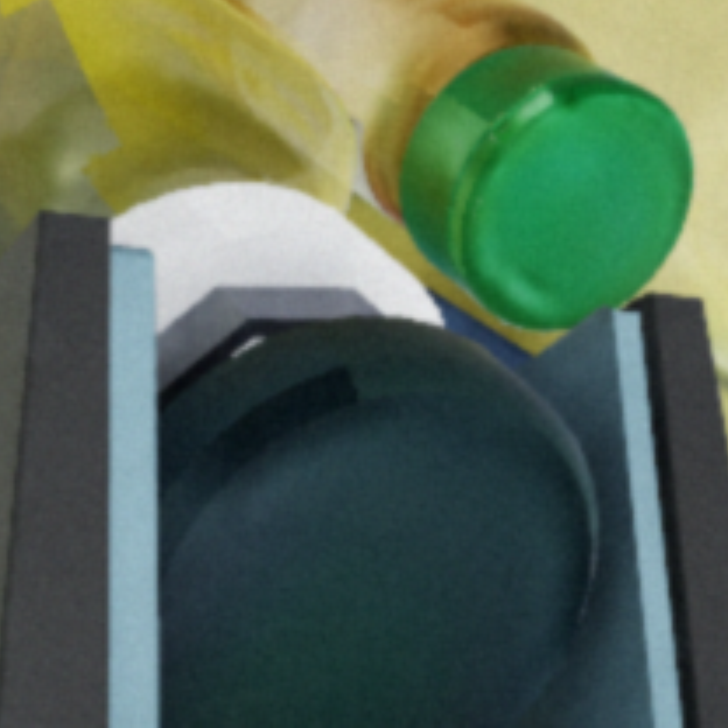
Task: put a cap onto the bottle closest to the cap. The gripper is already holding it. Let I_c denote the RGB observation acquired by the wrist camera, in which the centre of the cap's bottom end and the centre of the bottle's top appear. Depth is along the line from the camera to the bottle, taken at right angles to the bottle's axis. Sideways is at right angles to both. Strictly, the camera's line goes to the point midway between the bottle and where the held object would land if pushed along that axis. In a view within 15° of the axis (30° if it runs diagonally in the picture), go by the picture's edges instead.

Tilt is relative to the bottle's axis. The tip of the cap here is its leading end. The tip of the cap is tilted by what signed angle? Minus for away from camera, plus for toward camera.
-6°
